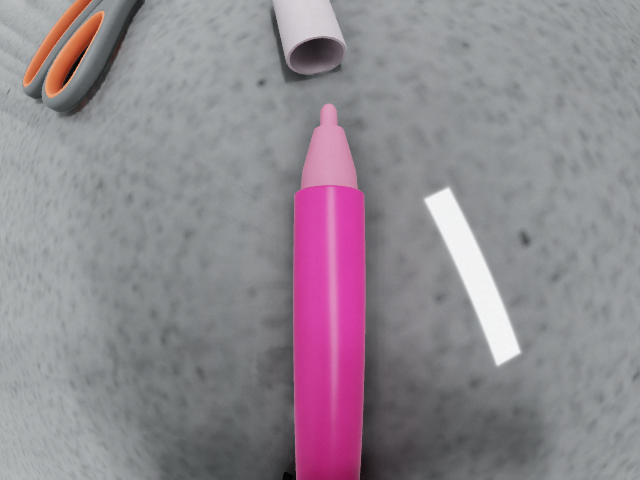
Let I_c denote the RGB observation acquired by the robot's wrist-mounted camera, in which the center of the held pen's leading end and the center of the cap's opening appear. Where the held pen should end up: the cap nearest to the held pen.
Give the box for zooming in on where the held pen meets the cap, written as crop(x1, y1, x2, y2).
crop(250, 20, 450, 220)
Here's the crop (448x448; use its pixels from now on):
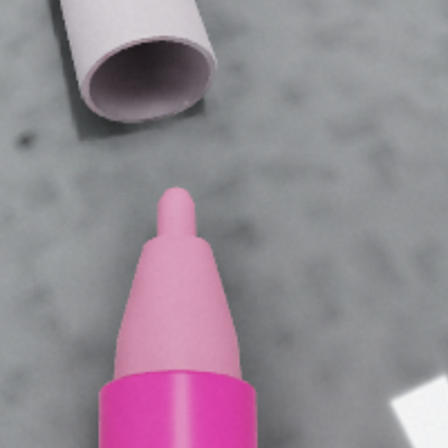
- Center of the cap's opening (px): (149, 81)
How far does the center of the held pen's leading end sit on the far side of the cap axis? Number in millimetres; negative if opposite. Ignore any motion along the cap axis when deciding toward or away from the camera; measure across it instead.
1.8
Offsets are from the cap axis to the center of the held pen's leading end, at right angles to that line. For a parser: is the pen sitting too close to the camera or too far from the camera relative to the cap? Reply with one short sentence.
It is too far from the camera.
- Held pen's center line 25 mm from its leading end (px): (177, 414)
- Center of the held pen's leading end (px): (176, 193)
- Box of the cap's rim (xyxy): [88, 40, 210, 119]
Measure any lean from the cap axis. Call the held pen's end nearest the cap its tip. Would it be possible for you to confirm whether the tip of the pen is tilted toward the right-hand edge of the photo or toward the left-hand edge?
It is tilted toward the right-hand edge.
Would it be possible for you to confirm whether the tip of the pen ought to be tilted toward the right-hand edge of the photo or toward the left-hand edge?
It ought to be tilted toward the left-hand edge.
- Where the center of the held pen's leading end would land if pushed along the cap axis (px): (148, 92)
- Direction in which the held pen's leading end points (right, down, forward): [0.00, -0.99, 0.11]
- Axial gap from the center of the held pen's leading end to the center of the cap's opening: 15.1 mm
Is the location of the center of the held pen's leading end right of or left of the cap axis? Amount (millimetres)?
Left, 0.5 mm
